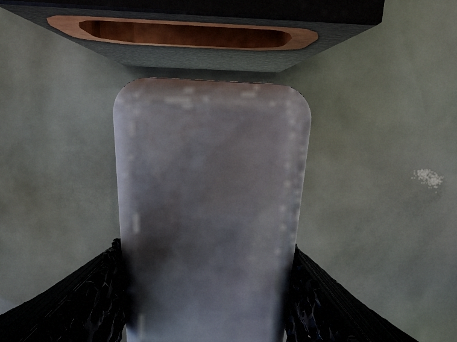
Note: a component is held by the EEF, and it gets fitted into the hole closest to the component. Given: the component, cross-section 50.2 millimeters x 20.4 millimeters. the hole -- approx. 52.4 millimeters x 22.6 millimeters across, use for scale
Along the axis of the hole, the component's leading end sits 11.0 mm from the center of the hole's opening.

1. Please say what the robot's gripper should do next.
Swing the component's rear end 5° nearer to the camera, pivoting on its leading end. Twist it 2° clockwise, as seen from its rear end. Move the component 6.7 mm to the left and 4.7 mm further from the camera. Then slide it straight in.
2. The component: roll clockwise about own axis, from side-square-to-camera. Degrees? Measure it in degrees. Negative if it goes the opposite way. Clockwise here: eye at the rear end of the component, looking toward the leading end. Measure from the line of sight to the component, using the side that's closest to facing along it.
-1
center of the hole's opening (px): (189, 36)
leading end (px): (215, 80)
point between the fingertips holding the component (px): (209, 257)
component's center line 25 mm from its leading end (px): (211, 173)
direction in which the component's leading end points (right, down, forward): [0.05, -0.96, -0.28]
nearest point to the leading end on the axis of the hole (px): (189, 80)
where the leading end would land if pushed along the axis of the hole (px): (216, 34)
